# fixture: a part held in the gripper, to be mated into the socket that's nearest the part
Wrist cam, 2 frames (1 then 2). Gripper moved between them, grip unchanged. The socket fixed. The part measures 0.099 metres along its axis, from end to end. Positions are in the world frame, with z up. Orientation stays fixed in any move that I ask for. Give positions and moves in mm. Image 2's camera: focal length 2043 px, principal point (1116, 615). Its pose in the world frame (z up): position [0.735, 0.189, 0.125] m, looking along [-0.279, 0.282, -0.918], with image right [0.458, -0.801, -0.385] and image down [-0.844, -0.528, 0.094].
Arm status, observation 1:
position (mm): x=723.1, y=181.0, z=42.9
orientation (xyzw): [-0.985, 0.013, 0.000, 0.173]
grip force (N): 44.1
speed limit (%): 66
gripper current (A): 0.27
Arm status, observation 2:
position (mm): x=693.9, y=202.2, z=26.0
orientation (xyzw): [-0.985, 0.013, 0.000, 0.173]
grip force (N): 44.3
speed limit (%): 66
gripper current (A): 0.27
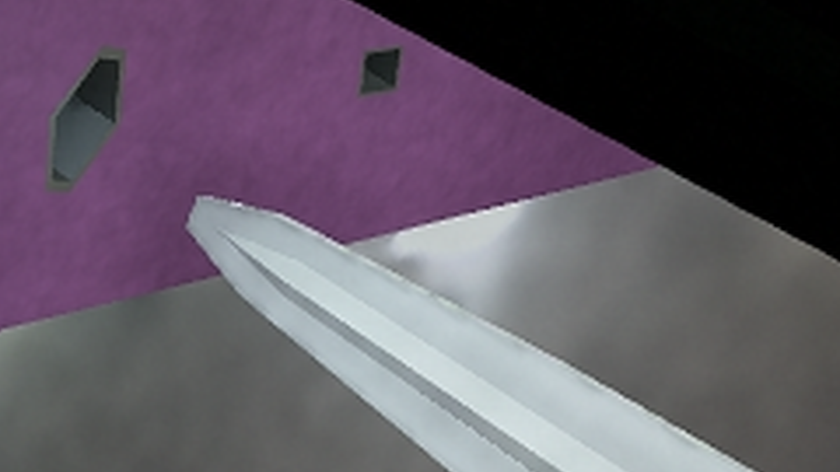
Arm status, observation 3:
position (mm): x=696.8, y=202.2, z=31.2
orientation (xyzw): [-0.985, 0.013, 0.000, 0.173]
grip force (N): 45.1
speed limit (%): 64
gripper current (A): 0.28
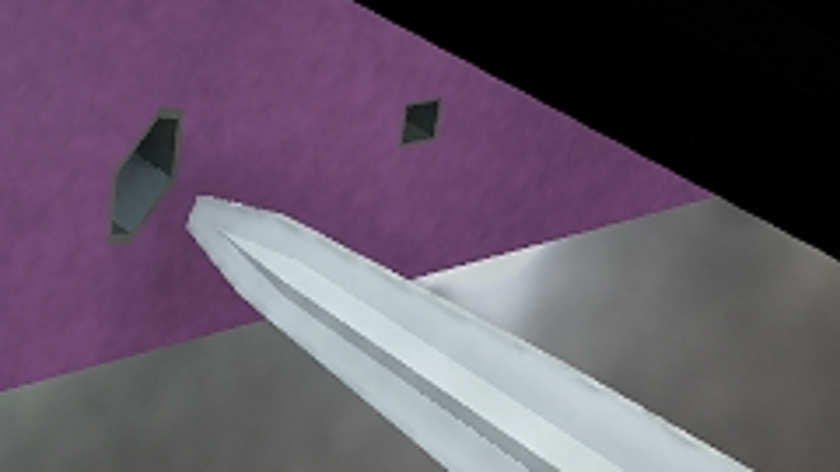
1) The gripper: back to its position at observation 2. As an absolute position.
x=693.9, y=202.2, z=26.0

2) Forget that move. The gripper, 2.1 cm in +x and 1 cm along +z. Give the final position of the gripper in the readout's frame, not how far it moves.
x=717.8, y=202.2, z=41.2
